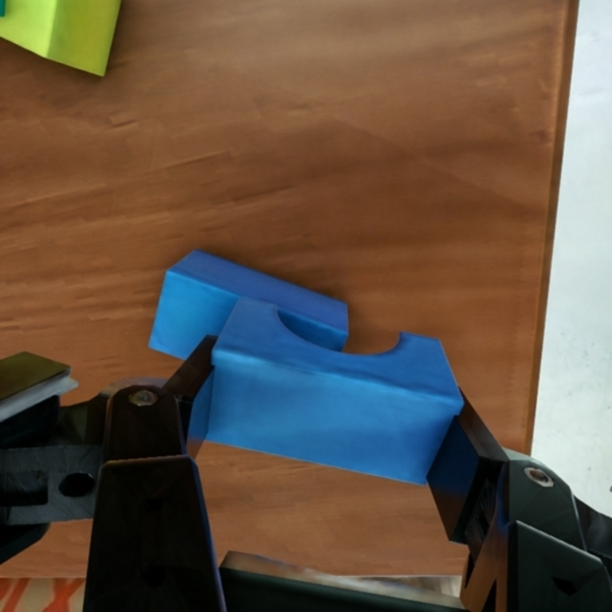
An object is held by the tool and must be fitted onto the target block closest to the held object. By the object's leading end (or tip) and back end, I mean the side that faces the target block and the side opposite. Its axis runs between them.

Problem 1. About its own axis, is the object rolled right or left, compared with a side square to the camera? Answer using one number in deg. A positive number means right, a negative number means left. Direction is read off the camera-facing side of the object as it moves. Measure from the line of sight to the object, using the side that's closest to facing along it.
9
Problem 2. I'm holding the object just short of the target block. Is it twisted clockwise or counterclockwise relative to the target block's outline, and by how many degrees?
Counterclockwise, 8 degrees.
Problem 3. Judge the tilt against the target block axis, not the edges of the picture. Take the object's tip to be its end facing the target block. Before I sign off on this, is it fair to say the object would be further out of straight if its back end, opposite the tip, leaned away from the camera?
Yes
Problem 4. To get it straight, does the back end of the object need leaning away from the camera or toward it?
Toward the camera
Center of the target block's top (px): (245, 341)
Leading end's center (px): (329, 357)
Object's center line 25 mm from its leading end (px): (326, 411)
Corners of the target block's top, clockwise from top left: (164, 268), (350, 334), (318, 407), (146, 348)
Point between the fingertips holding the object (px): (325, 383)
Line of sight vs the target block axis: 29 degrees
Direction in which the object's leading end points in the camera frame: [0.08, -0.44, 0.89]
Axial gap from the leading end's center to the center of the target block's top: 4.0 mm
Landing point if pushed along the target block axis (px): (330, 351)
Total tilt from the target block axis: 5 degrees
